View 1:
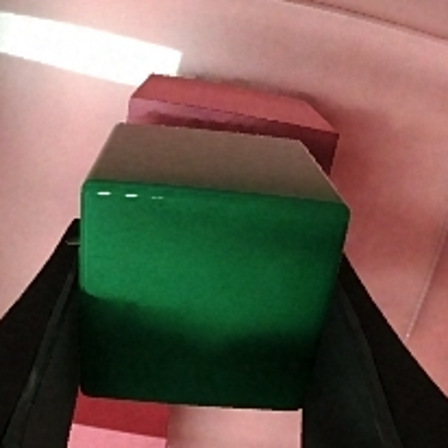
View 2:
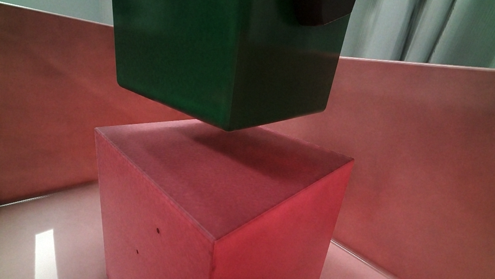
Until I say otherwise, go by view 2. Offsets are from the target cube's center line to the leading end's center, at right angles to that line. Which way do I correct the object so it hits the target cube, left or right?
right
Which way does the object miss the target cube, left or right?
left
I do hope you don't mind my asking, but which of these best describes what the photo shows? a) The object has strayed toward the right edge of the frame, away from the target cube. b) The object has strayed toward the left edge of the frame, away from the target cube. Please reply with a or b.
b
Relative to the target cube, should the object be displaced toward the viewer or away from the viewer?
Toward the viewer
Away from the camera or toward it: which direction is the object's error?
Away from the camera.
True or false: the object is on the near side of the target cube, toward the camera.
False
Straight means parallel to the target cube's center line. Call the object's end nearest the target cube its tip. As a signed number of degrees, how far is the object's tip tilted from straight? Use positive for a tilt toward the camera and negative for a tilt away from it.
-2°
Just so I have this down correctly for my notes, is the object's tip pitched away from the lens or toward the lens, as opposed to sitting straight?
Away
